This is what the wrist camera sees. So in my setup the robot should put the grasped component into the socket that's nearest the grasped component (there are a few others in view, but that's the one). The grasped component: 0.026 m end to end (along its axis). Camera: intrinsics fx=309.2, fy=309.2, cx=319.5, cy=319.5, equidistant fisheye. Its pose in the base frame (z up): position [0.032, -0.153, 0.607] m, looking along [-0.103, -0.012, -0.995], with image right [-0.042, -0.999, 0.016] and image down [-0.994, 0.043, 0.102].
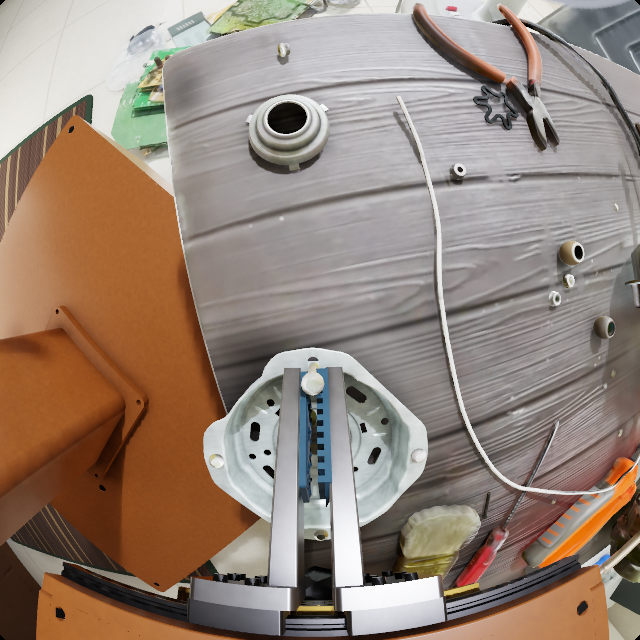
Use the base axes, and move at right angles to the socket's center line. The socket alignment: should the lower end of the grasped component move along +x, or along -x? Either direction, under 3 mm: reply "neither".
neither
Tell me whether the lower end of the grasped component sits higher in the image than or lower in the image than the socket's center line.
Lower
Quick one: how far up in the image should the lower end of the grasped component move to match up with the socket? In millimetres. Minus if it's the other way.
+1.6
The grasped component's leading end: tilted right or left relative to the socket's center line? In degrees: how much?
1° right
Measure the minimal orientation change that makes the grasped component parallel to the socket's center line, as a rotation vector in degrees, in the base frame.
[1, -2, 0]
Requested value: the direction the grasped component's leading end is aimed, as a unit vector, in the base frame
[-0.03, -0.02, -1.00]
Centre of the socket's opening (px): (313, 362)
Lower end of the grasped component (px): (314, 366)
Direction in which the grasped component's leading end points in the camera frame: [0.00, -0.08, 1.00]
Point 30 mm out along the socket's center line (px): (312, 386)
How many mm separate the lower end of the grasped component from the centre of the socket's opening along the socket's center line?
Unclear when looking along the axis: roughly 0 to 8 mm. A side view would help.
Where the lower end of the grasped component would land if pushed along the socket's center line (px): (314, 366)
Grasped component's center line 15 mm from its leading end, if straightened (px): (314, 377)
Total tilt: 2°
